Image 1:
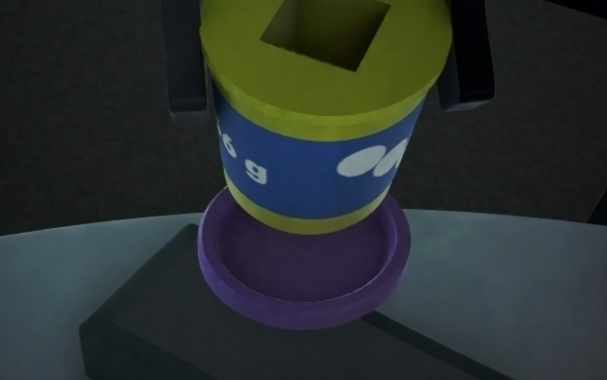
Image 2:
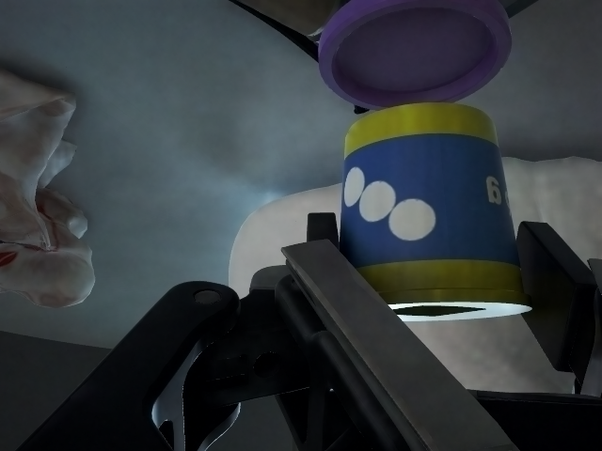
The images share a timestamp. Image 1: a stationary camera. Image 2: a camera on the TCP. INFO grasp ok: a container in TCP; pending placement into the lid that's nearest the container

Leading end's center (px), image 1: [308, 168]
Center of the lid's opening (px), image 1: [304, 230]
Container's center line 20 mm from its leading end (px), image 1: [313, 109]
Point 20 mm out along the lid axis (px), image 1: [306, 169]
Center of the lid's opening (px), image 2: [412, 62]
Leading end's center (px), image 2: [418, 131]
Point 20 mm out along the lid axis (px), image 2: [417, 126]
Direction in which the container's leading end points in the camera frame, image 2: [-0.01, -0.97, 0.23]
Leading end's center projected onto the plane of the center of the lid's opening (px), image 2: [413, 64]
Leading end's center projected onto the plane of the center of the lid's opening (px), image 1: [305, 232]
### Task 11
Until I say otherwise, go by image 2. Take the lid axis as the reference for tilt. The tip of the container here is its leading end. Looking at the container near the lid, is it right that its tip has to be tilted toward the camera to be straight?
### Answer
No
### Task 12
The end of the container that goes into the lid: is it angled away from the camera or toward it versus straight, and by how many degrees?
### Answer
Toward the camera, 9°
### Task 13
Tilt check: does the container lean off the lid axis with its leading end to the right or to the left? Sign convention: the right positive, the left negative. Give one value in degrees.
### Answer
1
